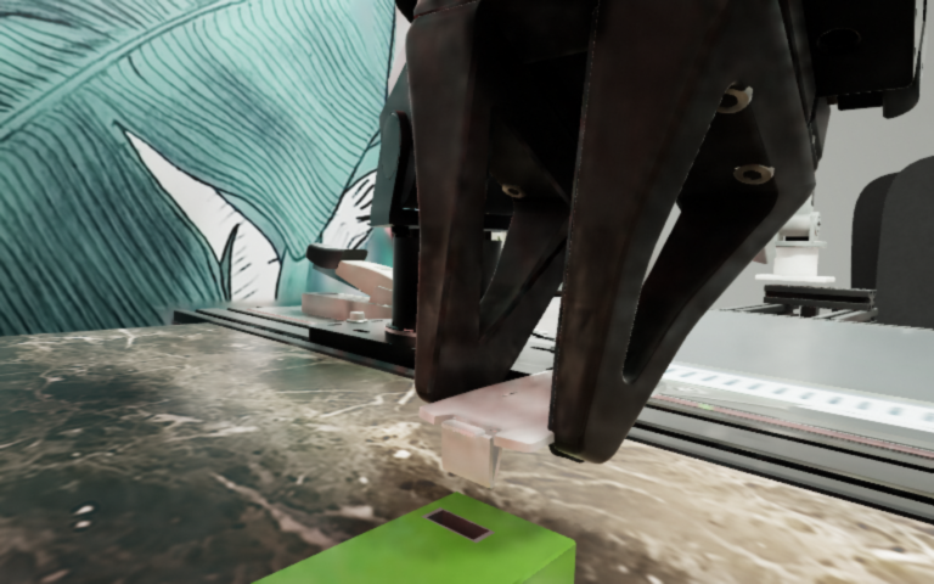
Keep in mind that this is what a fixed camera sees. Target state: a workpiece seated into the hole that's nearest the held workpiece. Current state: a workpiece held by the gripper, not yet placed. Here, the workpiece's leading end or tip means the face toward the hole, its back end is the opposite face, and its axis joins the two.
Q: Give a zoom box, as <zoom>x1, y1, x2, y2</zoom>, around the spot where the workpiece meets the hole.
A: <zoom>360, 300, 640, 580</zoom>
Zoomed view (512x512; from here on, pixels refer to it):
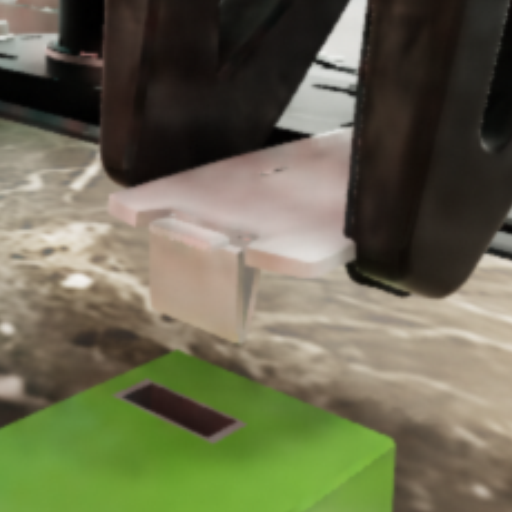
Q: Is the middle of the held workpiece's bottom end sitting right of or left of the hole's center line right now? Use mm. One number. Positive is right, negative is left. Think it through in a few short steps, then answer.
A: Leading end at (198,325), hole at (178,409)
Gap along the axis ≈ 11.0 mm
Pushed straight in, it lands at (194,440)
Its miss has a component of 16.9 px right
Scale that way ≈ 10.4 px/mm
Offset = 16.9 / 10.4 = 1.6 mm
=> 1.6
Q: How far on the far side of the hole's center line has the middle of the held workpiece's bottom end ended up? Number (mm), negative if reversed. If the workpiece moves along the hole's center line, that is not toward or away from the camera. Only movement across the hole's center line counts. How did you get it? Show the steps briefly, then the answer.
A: Leading end at (198,325), hole at (178,409)
Gap along the axis ≈ 11.0 mm
Pushed straight in, it lands at (194,440)
Its miss has a component of 30.7 px closer to the camera
Scale that way ≈ 5.2 px/mm
Offset = 30.7 / 5.2 = 5.9 mm
=> -5.9
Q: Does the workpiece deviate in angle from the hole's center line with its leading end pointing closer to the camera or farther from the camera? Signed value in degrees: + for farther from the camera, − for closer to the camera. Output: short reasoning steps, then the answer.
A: If it were straight, the workpiece would be seen about 68° from end-on
It's seen about 66° from end-on
Its back end leans 68 - 66 = 2° closer to the camera, so its leading end points farther from the camera
=> 2
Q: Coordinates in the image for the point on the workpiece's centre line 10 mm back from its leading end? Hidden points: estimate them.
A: (203,219)
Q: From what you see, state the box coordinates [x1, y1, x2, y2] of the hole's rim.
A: [121, 382, 237, 438]
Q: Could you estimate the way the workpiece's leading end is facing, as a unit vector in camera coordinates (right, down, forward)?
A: [-0.05, 0.99, 0.09]
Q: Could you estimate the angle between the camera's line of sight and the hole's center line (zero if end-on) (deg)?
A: 63 deg
